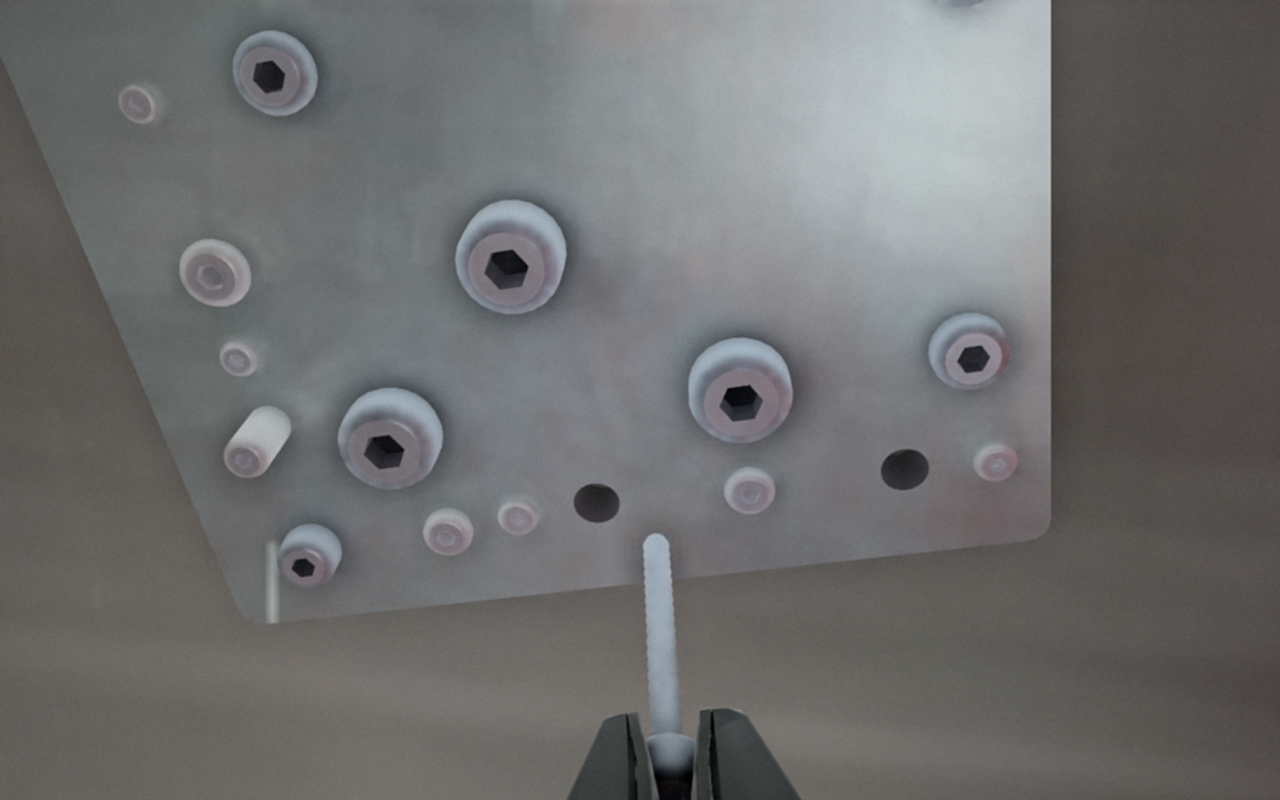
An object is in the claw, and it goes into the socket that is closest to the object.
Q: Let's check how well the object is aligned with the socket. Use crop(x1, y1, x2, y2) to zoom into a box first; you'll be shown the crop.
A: crop(560, 430, 870, 740)
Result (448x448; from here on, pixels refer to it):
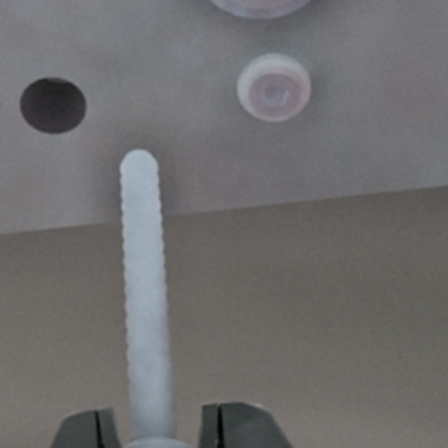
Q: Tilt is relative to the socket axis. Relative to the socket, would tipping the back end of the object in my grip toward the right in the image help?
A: No
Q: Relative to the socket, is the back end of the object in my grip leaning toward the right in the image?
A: Yes
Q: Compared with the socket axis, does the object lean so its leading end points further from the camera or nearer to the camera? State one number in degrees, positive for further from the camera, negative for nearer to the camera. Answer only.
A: 1.5
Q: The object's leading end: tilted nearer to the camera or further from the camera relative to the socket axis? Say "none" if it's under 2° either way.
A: none
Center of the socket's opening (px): [53, 105]
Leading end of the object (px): [138, 162]
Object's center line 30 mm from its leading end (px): [151, 402]
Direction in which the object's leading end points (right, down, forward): [-0.02, -0.44, 0.90]
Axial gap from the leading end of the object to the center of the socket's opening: 8 mm
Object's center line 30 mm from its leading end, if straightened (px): [128, 409]
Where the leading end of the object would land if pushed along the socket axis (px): [141, 110]
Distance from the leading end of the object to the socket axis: 8 mm
